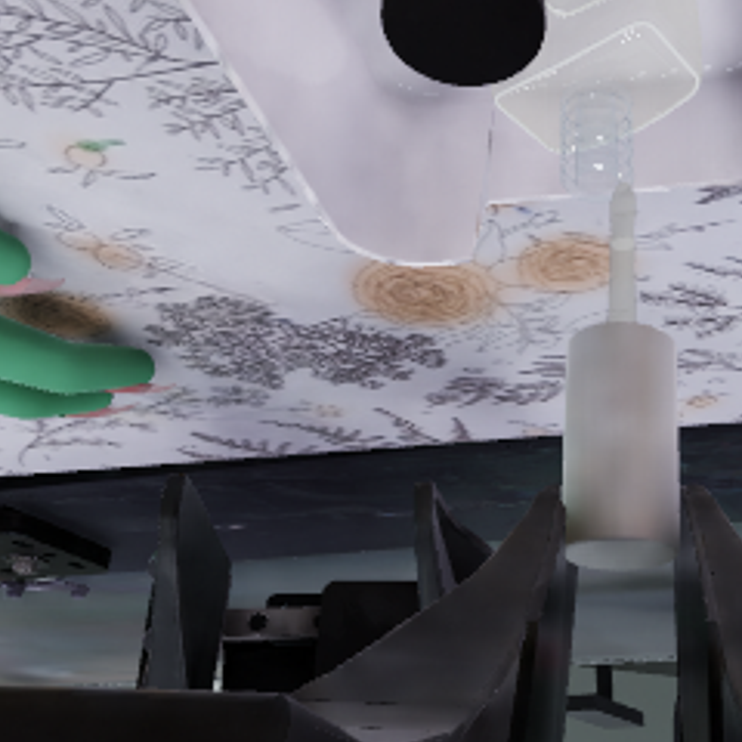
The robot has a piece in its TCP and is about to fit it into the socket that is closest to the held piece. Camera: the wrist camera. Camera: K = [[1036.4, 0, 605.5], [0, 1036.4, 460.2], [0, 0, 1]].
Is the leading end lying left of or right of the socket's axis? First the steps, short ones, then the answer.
Leading end at (623, 186), socket at (597, 183)
Gap along the axis ≈ 2.8 mm
Pushed straight in, it lands at (622, 170)
Its miss has a component of 25.5 px right
Scale that way ≈ 6.59 px/mm
Offset = 25.5 / 6.59 = 3.9 mm
=> right
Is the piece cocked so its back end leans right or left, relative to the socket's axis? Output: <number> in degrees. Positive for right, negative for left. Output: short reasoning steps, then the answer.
Leading end at (623, 186)
50 mm back along its center line: (620, 503)
If it were straight, that would be at (630, 504)
The difference has a component of 10.5 px left
At about 7.57 px/mm, that's 10.5 / 7.57 = 1.4 mm
Its back end leans asin(1.4 / 50) = 2° that way, so its leading end points right
=> -2
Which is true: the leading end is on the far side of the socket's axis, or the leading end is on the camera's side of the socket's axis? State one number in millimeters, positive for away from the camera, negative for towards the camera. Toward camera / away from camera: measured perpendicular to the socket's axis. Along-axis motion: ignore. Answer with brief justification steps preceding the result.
Leading end at (623, 186), socket at (597, 183)
Gap along the axis ≈ 2.8 mm
Pushed straight in, it lands at (622, 170)
Its miss has a component of 12.2 px towards the camera
Scale that way ≈ 4.02 px/mm
Offset = 12.2 / 4.02 = 3.0 mm
=> -3.0
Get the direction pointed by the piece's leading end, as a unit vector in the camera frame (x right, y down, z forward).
[0.01, -0.93, 0.36]
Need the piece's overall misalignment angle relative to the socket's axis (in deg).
2
